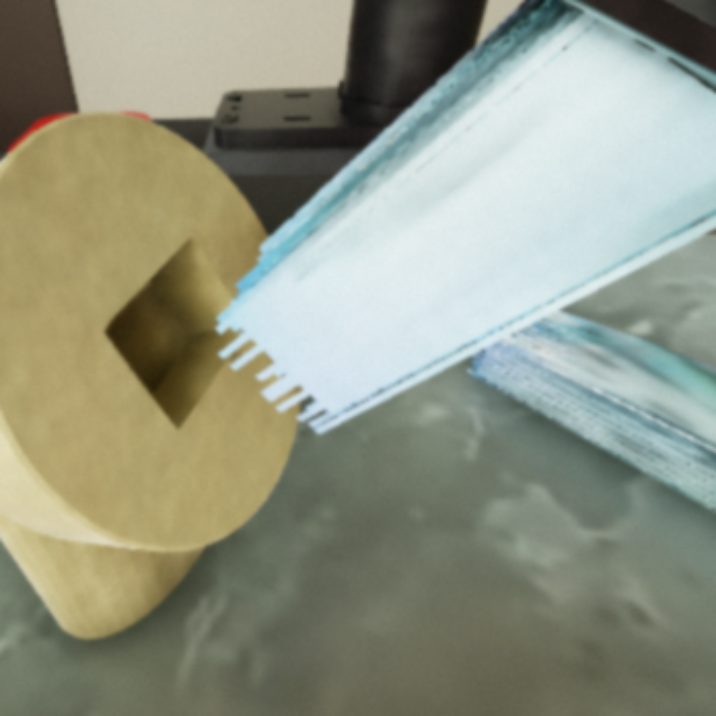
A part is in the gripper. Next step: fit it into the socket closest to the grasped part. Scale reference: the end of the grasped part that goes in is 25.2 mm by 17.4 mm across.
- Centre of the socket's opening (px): (186, 328)
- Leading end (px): (282, 331)
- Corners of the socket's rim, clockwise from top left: (192, 234), (249, 325), (179, 432), (100, 331)
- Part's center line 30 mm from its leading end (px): (517, 156)
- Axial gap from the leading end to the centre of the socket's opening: 19.8 mm
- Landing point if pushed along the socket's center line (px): (175, 357)
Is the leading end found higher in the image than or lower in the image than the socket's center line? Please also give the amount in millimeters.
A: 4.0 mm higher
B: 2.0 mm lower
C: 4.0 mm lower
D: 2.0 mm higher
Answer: C
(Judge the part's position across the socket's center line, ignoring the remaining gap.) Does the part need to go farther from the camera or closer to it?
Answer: Farther from the camera, by 4.1 mm.
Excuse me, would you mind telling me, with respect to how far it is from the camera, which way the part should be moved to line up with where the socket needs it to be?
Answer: Farther from the camera
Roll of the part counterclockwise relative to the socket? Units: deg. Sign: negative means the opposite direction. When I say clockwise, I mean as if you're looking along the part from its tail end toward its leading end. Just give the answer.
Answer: -0.5
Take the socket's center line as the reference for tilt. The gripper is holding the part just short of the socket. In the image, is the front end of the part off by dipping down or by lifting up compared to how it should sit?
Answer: down
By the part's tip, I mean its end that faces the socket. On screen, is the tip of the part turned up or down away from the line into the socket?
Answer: down
